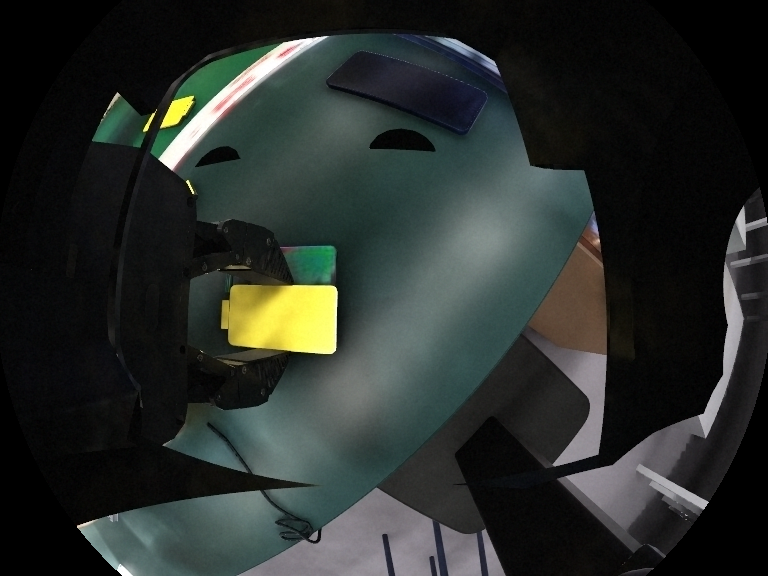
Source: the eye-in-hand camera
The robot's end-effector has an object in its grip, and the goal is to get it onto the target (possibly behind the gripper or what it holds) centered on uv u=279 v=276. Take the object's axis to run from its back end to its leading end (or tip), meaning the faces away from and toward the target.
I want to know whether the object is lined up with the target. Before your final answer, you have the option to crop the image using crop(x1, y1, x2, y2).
crop(120, 210, 360, 450)
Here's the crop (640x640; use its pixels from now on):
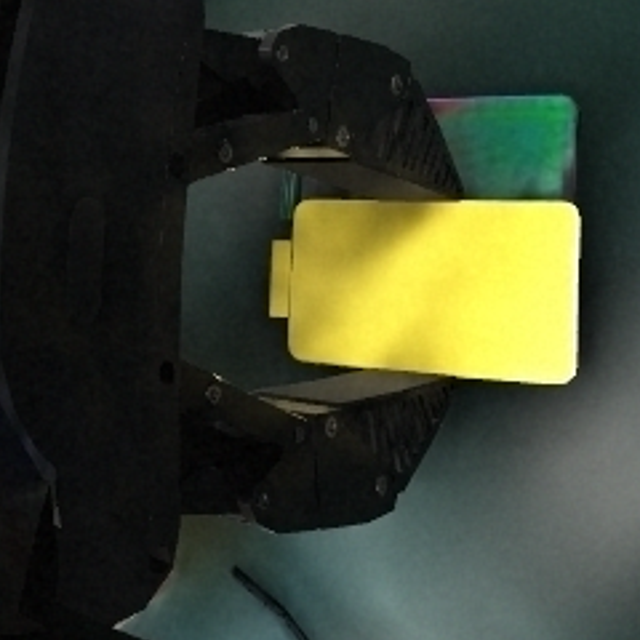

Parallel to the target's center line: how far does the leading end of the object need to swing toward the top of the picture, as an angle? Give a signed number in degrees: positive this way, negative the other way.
1

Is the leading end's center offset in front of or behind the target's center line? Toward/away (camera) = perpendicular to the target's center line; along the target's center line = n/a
In front

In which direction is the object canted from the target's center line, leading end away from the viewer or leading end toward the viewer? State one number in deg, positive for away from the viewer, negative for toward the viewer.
-1

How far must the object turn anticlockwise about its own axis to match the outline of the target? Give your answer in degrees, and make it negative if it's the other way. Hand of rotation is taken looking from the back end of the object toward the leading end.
0

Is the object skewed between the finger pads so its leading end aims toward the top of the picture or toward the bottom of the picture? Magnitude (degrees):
Hard to tell from this view: probably between 48° up and 17° down. A closer look or another angle would help.
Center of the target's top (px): [425, 178]
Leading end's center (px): [421, 286]
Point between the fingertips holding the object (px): [421, 286]
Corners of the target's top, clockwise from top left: [306, 104], [578, 92], [573, 265], [295, 257]
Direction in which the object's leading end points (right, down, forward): [0.05, 0.13, 0.99]
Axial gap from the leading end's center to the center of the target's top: 5.8 mm
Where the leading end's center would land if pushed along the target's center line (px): [429, 286]
